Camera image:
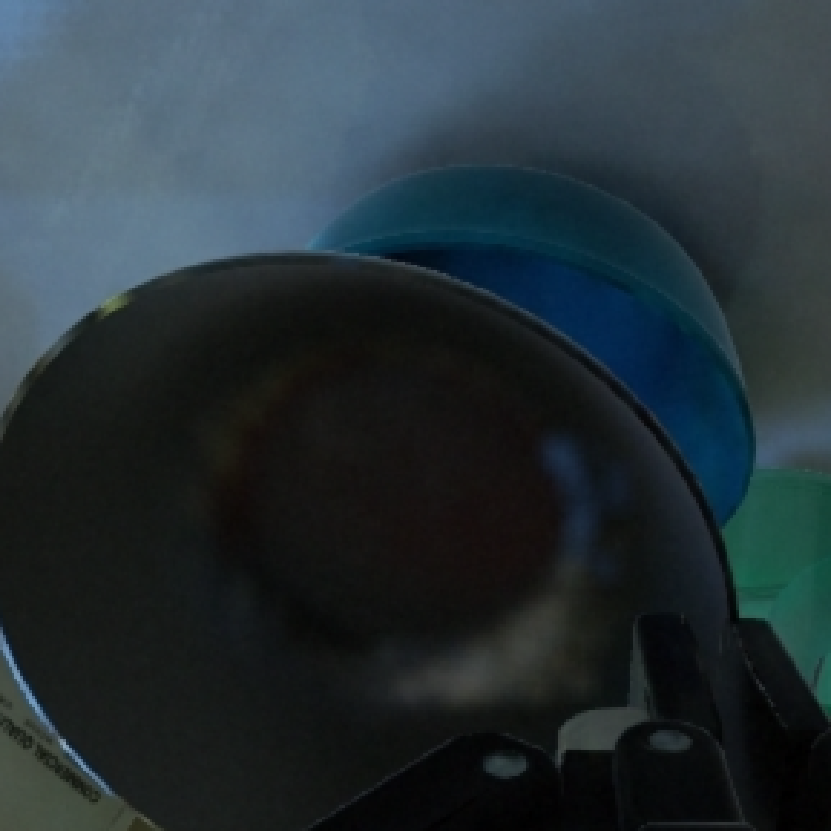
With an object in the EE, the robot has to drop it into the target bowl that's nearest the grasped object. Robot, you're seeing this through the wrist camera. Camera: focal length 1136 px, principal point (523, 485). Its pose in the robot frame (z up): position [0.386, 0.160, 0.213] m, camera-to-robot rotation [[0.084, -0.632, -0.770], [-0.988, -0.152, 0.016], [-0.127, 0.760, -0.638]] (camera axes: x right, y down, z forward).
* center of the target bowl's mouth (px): (494, 445)
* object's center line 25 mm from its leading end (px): (376, 558)
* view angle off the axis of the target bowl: 48.6°
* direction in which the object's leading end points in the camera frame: [0.11, -0.41, 0.91]
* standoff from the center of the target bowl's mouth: 26.0 mm
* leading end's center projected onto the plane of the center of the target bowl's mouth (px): (429, 402)

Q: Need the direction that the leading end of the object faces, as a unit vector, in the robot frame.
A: [-0.43, -0.03, -0.90]

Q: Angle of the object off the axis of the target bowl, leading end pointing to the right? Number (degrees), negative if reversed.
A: 4.3

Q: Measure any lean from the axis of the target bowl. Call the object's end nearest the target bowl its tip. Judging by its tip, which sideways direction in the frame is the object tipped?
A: Right

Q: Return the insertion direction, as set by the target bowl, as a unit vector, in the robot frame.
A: [0.00, 0.00, -1.00]

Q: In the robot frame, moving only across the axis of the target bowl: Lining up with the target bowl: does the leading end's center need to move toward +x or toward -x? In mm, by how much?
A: 10.1 mm -x

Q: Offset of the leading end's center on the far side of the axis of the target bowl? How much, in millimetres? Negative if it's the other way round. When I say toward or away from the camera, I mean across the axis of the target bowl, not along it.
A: -8.6

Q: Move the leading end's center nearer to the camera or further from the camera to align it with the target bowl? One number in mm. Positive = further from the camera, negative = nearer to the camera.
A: 8.6

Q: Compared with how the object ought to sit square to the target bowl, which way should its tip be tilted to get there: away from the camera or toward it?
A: Toward it
